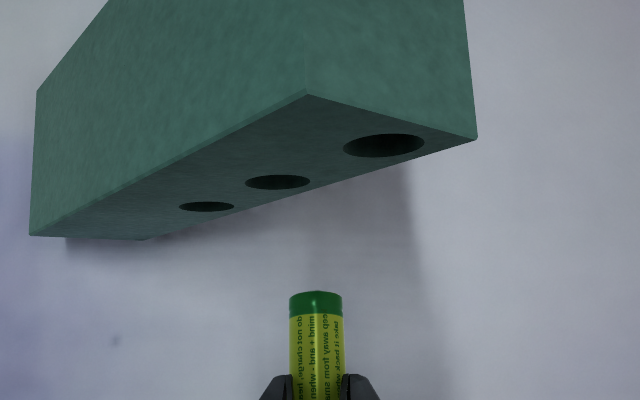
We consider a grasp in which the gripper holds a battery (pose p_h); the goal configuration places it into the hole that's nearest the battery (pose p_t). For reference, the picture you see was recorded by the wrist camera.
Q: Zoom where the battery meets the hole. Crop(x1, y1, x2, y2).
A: crop(80, 20, 460, 400)
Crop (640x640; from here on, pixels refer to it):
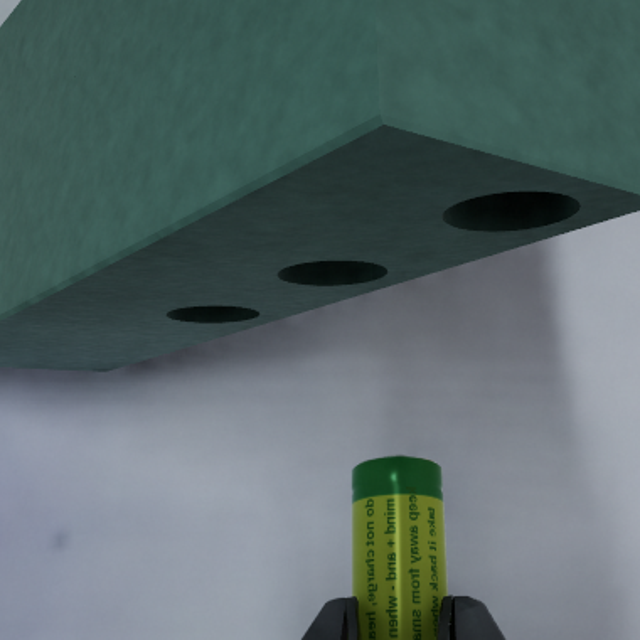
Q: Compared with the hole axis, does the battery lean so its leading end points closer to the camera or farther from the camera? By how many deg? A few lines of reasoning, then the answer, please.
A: If it were straight, the battery would be seen about 88° from end-on
It's seen about 75° from end-on
Its back end leans 88 - 75 = 13° closer to the camera, so its leading end points farther from the camera
Answer: 13° farther
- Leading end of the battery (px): (396,457)
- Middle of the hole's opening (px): (332,273)
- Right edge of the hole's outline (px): (388,271)
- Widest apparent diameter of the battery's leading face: 90 px
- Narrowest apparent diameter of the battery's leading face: 24 px
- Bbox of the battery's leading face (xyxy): [351, 445, 441, 469]
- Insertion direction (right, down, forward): [-0.05, -0.98, 0.19]
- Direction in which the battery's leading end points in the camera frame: [-0.03, -0.91, 0.42]
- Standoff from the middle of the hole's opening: 21.8 mm
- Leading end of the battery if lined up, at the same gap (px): (339,460)
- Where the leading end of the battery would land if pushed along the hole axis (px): (387,271)
